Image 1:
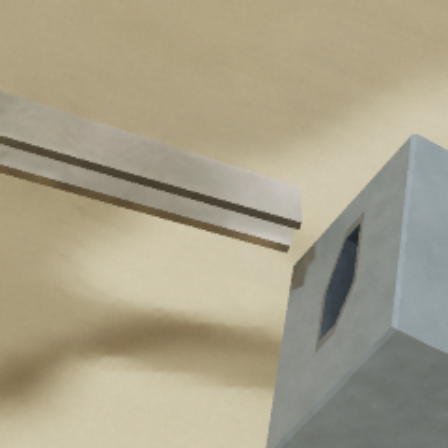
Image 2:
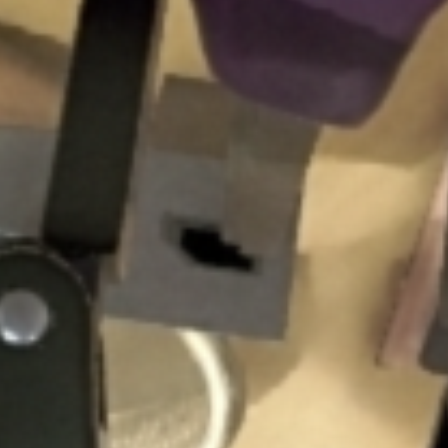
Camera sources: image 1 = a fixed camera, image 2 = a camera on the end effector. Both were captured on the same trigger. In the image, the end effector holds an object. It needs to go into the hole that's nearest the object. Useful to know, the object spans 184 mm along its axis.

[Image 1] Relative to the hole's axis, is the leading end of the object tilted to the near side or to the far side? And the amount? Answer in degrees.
near side, 12 deg
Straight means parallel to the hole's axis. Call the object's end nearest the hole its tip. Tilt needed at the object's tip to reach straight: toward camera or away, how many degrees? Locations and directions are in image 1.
Away, 12°
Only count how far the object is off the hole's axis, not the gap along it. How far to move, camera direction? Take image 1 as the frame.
5.0 mm toward the camera.
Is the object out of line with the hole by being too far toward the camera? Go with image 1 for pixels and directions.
No
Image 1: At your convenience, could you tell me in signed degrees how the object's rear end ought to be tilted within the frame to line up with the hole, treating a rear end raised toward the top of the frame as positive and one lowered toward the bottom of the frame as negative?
+10°
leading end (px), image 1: (300, 222)
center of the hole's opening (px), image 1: (340, 281)
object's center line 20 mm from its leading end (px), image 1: (146, 176)
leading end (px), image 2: (250, 247)
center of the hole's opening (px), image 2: (211, 244)
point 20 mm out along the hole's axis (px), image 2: (204, 238)
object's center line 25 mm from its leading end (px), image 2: (258, 195)
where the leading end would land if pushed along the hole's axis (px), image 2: (251, 248)
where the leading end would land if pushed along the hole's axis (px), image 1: (344, 243)
